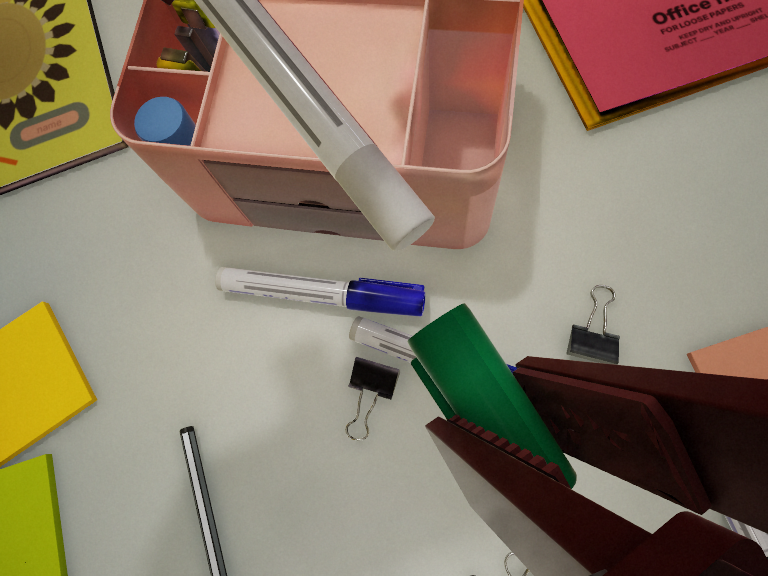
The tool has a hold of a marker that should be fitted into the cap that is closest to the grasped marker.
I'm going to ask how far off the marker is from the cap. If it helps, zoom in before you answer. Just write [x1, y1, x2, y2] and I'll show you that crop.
[280, 120, 610, 450]
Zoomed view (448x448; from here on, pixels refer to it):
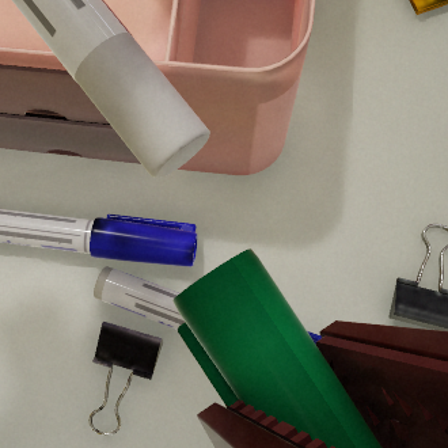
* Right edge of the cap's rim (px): (247, 251)
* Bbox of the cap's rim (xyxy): [176, 251, 247, 298]
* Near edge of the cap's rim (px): (208, 272)
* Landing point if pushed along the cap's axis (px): (249, 253)
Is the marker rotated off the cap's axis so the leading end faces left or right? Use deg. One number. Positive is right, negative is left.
4
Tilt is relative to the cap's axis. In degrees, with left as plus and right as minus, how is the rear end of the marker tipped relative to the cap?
+4°
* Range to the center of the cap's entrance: 12.5 cm
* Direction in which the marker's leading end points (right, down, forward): [0.60, 0.78, -0.17]
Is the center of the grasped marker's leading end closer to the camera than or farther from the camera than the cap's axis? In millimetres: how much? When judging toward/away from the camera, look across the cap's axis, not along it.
Unclear from this view: somewhere between 1.0 mm closer and 10.0 mm farther. A closer look or another angle would help.
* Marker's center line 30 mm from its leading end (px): (85, 35)
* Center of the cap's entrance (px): (211, 275)
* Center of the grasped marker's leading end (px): (182, 156)
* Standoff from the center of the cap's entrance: 21.2 mm
